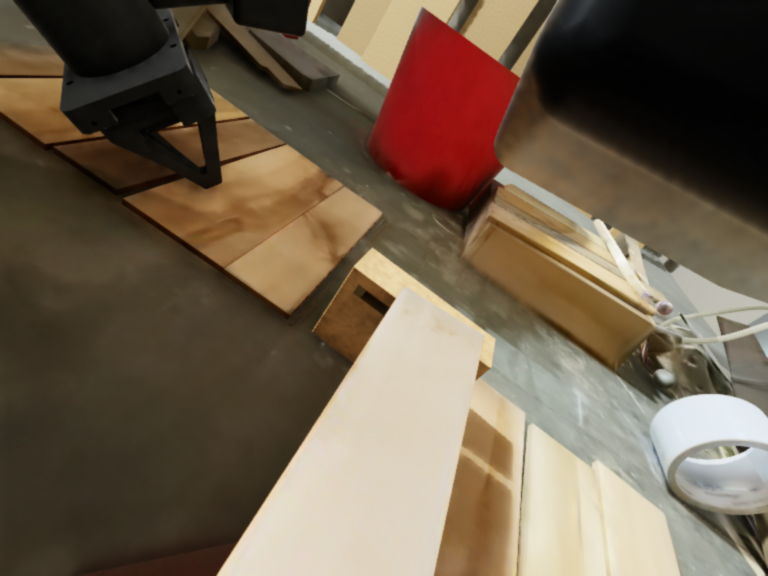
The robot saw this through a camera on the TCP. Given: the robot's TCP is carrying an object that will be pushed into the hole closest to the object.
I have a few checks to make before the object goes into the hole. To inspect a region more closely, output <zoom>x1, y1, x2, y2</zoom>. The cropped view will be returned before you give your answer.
<zoom>260, 136, 700, 576</zoom>
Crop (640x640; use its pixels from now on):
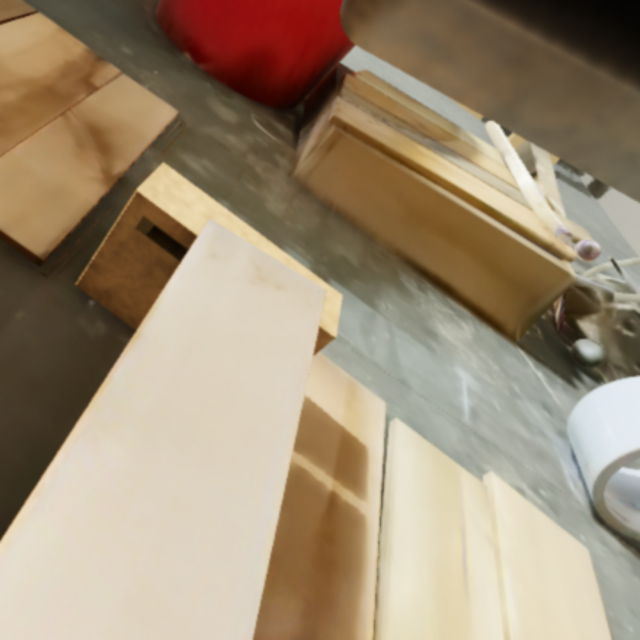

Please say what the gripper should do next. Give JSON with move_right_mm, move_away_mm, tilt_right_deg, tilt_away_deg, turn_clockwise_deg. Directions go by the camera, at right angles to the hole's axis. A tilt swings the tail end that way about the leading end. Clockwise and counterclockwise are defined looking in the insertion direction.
{"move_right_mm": -20.4, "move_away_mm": 19.6, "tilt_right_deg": 0, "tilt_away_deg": 1, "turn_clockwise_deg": 7}
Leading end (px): (264, 257)
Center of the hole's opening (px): (202, 268)
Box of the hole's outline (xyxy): [146, 224, 259, 312]
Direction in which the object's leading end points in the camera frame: [0.33, -0.43, 0.84]
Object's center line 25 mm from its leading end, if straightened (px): (250, 293)
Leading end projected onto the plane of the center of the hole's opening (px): (265, 255)
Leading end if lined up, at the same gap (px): (201, 271)
